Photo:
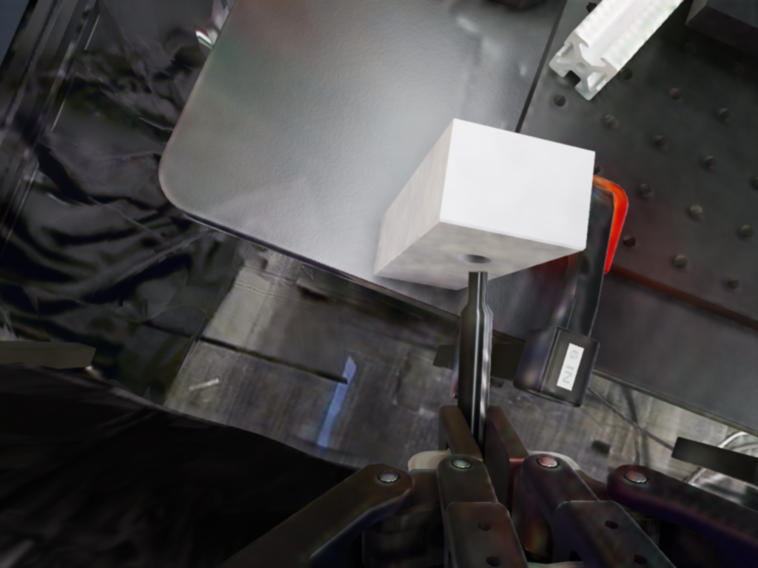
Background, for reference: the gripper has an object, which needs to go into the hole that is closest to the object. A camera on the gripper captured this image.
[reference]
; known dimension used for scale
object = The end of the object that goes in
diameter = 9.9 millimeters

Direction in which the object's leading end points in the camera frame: [0.02, -0.99, -0.10]
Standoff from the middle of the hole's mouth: 4.0 mm
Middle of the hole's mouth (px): [473, 258]
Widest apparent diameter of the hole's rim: 37 px
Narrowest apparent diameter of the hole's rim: 8 px
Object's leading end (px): [478, 271]
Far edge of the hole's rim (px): [472, 262]
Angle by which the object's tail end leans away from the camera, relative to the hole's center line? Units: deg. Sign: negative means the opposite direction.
15
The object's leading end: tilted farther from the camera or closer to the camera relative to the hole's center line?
Closer
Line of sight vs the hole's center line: 78 degrees
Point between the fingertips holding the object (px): [468, 432]
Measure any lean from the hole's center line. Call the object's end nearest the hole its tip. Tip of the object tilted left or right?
Left
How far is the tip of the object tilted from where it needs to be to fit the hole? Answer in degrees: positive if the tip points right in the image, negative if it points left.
-5°
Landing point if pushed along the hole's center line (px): [479, 259]
